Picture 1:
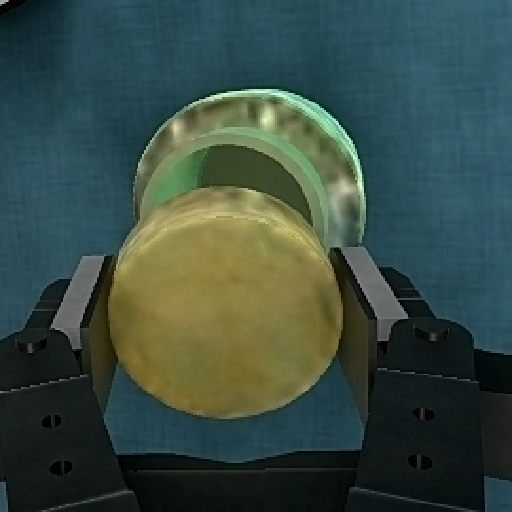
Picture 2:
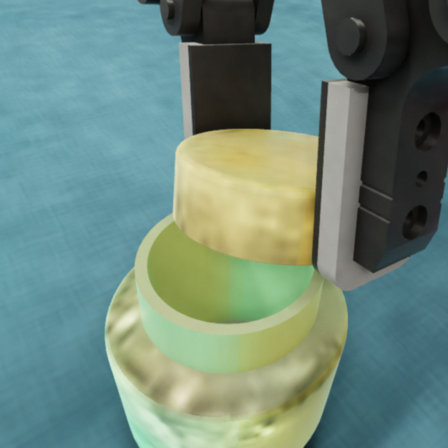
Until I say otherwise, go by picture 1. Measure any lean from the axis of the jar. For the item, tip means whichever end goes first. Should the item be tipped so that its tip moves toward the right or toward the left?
Its tip should move toward the right.
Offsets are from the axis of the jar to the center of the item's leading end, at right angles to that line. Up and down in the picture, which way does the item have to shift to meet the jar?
Up
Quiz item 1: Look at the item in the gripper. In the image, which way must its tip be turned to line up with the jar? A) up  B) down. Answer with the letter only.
B
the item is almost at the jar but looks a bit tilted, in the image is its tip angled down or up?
its tip is angled up.
